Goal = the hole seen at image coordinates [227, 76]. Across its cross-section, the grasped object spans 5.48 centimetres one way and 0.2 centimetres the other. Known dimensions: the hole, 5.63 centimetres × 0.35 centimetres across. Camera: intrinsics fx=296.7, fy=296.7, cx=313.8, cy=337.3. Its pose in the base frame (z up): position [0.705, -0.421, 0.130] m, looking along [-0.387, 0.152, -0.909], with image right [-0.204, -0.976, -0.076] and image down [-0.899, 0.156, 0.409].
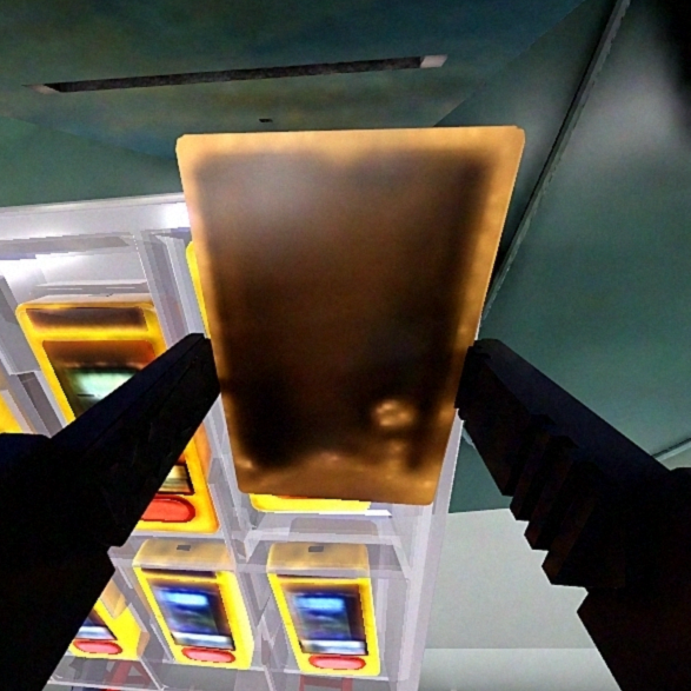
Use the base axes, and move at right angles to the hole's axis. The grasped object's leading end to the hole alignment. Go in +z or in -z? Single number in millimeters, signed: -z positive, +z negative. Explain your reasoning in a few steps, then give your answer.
Move right ≈ -17.2 mm, along [-0.17, -0.97, -0.14]
Move away from the camera ≈ 1.1 mm, along [0.02, 0.14, -0.99]
z: -17.2 × -0.14 + 1.1 × -0.99 = 1.3 mm
Final answer: -1.3
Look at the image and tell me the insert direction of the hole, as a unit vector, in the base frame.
[0.98, -0.17, 0.00]
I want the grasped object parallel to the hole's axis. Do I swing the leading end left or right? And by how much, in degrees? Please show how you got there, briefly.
Leading end at (343, 131)
50 mm back along its center line: (336, 390)
If it were straight, that would be at (340, 395)
The difference has a component of 3.7 px left
At about 4.34 px/mm, that's 3.7 / 4.34 = 0.9 mm
Its tail end leans asin(0.9 / 50) = 1° that way, so its leading end points right
Final answer: left, 1°
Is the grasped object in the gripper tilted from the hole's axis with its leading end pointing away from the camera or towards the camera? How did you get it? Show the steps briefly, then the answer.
If it were straight, the grasped object would be seen about 79° from end-on
It's seen about 81° from end-on
Its tail end leans 81 - 79 = 2° away from the camera, so its leading end points towards the camera
Final answer: towards
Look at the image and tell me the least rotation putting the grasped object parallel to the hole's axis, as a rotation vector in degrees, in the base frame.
[0, 2, 1]
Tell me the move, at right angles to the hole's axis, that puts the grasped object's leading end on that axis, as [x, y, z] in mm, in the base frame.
[3.0, 16.9, 1.4]
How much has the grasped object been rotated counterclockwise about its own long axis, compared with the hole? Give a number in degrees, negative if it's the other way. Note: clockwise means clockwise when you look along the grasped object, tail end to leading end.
0
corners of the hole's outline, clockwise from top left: (41, 84), (425, 56), (419, 67), (61, 92)
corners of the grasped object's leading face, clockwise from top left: (174, 134), (527, 125), (520, 127), (180, 136)
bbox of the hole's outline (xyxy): [41, 56, 425, 92]
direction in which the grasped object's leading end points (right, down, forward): [-0.01, -0.90, -0.44]
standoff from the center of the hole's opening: 7.4 mm
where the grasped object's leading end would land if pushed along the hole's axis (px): (343, 71)
